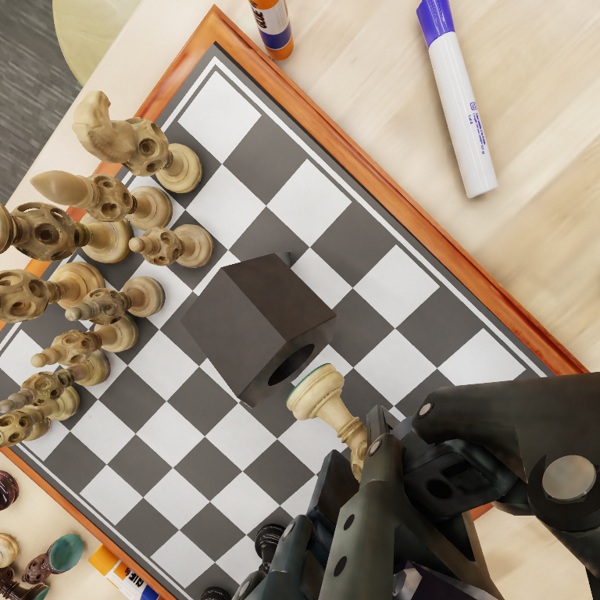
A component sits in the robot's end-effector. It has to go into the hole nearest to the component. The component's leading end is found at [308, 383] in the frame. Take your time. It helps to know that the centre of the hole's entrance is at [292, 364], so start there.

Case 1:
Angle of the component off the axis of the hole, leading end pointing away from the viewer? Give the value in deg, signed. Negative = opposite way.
6
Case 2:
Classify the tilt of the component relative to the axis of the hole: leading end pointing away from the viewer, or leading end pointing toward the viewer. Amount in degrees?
away, 6°
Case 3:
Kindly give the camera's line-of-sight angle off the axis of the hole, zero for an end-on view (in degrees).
77°
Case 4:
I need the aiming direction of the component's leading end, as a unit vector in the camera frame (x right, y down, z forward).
[-0.64, -0.62, 0.46]
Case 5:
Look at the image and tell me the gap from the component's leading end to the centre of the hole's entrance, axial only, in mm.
12 mm
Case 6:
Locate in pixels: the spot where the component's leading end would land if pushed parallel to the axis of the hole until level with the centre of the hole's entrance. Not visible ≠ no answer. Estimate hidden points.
[292, 364]
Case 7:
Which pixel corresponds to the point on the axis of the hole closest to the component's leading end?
[309, 383]
